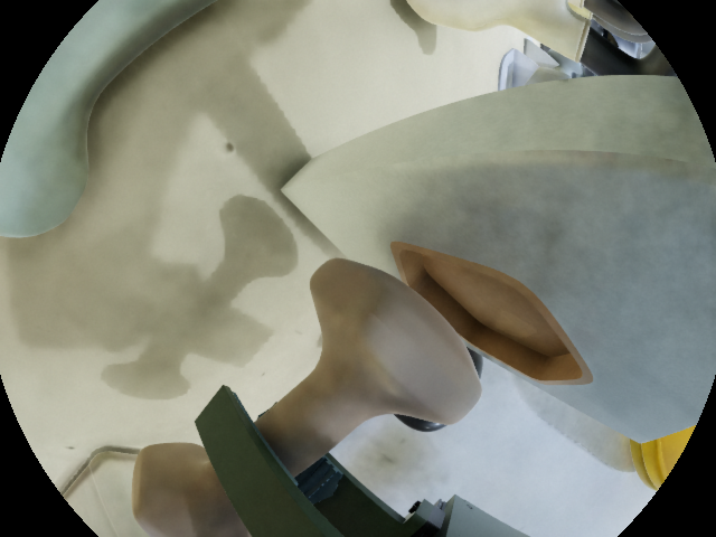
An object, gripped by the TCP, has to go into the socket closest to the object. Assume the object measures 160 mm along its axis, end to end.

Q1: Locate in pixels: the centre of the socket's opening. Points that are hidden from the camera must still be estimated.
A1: [482, 326]
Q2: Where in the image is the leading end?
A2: [423, 312]
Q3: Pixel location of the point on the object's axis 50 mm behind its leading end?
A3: [326, 406]
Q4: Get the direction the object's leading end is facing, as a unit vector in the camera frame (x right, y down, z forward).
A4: [0.71, -0.69, 0.15]
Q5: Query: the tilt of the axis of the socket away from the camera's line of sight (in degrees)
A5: 75°
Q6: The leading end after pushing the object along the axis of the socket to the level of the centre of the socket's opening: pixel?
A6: [437, 294]
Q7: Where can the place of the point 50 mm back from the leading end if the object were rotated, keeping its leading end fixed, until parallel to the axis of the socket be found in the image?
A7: [336, 414]
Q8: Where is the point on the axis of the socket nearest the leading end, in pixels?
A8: [469, 345]
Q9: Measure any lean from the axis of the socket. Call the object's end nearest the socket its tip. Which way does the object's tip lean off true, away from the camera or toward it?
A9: Away
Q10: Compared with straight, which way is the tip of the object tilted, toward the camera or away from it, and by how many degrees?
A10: Away from the camera, 3°
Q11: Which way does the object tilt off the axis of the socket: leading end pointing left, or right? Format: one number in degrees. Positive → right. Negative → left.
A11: +5
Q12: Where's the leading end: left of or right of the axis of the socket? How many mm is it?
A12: left, 20.9 mm
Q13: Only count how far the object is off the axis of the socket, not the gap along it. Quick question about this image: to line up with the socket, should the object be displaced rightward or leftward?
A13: It should be displaced rightward.
